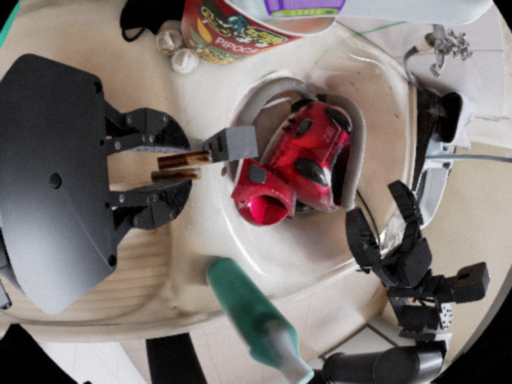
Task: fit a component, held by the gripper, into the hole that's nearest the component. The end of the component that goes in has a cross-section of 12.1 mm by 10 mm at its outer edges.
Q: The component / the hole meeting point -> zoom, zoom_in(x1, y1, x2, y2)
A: zoom_in(140, 120, 240, 220)
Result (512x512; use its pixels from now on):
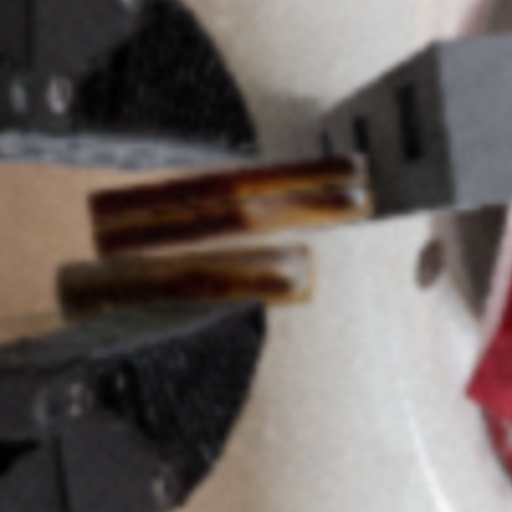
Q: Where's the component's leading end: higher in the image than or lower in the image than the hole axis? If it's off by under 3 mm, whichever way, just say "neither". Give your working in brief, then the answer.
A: Leading end at (364, 187), hole at (362, 144)
Gap along the axis ≈ 2.5 mm
Pushed straight in, it lands at (377, 185)
Its miss has a component of 42.1 px down in the image
Scale that way ≈ 5.0 px/mm
Offset = 42.1 / 5.0 = 8.4 mm
=> Lower
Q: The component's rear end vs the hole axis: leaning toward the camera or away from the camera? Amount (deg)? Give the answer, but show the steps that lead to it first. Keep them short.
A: If it were straight, the component would be seen about 76° from end-on
It's seen about 77° from end-on
Its rear end leans 77 - 76 = 1° away from the camera, so its leading end points toward the camera
=> Away, 1°
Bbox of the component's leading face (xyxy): [355, 152, 375, 220]
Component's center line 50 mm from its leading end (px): (110, 223)
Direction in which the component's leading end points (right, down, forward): [0.90, -0.17, 0.41]
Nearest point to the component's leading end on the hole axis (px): (350, 146)
